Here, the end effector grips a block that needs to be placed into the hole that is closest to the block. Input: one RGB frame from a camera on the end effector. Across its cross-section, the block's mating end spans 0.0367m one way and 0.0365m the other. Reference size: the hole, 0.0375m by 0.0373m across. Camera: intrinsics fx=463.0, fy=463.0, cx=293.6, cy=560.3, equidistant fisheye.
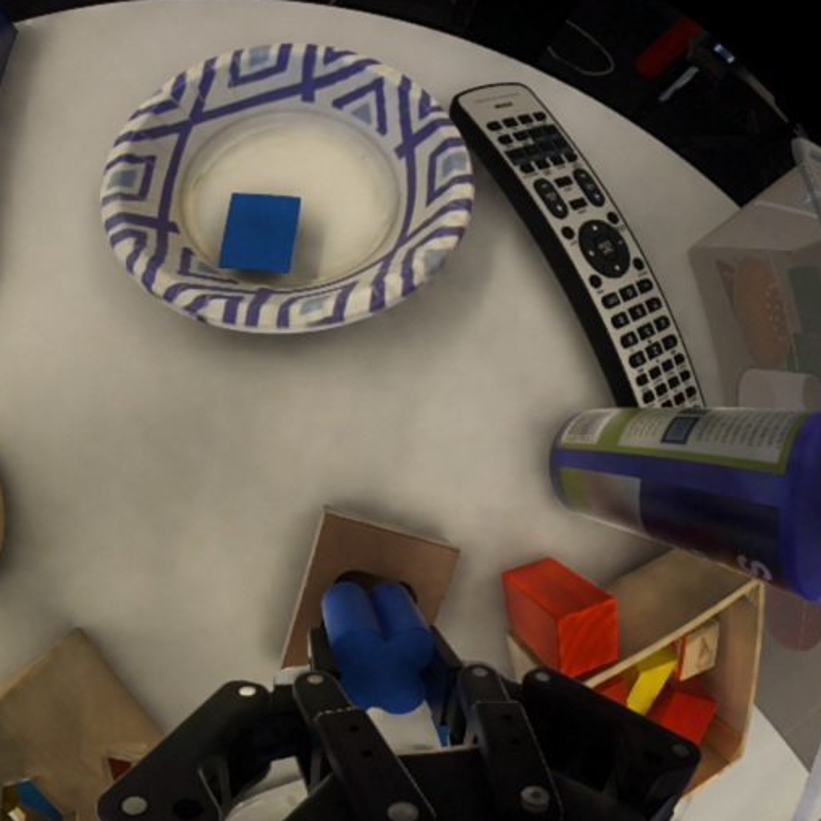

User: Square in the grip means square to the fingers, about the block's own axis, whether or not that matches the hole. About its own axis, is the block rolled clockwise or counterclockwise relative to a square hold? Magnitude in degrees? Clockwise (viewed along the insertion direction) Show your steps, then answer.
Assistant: Across its leading end, its midline runs from (320, 621) to (406, 621)
Square in the fingers, that would run from (320, 622) to (406, 621)
So it's rolled about 1° clockwise
Answer: Clockwise, 1°
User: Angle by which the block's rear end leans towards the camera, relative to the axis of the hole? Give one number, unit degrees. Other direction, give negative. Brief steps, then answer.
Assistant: Leading end at (364, 622)
30 mm back along its center line: (377, 660)
If it were straight, that would be at (373, 654)
The difference has a component of 7.1 px away from the camera
At about 2.46 px/mm, that's 7.1 / 2.46 = 2.9 mm
Its rear end leans asin(2.9 / 30) = 6° that way, so its leading end points towards the camera
Answer: -6
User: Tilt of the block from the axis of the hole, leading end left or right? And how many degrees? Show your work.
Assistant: Leading end at (364, 622)
30 mm back along its center line: (377, 660)
If it were straight, that would be at (373, 654)
The difference has a component of 2.3 px right
At about 2.82 px/mm, that's 2.3 / 2.82 = 0.8 mm
Its rear end leans asin(0.8 / 30) = 2° that way, so its leading end points left
Answer: Left, 2°
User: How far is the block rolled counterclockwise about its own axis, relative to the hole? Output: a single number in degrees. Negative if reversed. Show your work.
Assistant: Across its leading end, its midline runs from (320, 621) to (406, 621)
Matched to the hole, that would run from (322, 612) to (404, 630)
So it's rolled about 13° counterclockwise
Answer: +13
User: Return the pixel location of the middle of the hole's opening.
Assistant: (368, 617)
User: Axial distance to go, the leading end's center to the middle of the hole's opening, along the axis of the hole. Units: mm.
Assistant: 4.5 mm
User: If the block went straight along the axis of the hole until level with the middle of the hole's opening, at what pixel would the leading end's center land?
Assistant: (363, 617)
